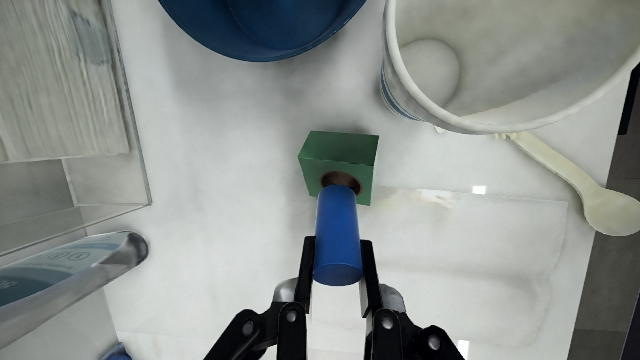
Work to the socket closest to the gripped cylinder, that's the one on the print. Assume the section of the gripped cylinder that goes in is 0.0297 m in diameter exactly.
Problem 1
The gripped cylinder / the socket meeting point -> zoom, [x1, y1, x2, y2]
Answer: [230, 100, 400, 270]
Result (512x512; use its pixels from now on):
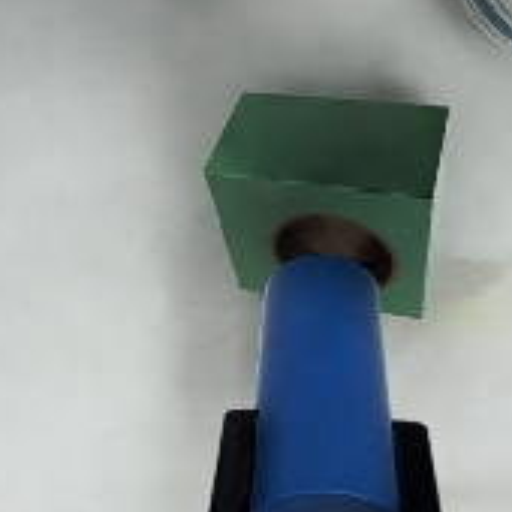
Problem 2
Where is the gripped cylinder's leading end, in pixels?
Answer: (321, 295)
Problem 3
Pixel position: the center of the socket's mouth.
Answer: (332, 258)
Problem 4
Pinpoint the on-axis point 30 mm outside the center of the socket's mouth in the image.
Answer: (305, 351)
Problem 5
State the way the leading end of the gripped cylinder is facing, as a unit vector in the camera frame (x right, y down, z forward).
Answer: [0.05, -0.66, 0.75]
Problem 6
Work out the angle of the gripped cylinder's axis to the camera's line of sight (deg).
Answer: 46.4
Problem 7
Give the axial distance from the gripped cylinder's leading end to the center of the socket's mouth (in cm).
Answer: 1.50
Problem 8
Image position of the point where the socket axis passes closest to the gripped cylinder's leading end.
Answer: (319, 302)
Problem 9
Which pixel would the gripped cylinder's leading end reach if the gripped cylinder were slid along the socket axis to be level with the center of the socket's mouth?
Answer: (334, 250)
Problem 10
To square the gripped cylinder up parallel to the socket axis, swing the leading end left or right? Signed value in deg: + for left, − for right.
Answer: -12.1
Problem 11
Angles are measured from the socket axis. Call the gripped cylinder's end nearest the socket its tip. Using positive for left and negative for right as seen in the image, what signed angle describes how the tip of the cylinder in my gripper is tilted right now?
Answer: 12.1°
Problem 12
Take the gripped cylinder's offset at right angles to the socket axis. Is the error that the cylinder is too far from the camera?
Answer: No
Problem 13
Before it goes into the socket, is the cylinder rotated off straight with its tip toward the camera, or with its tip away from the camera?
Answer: It's rotated with its tip away from the camera.
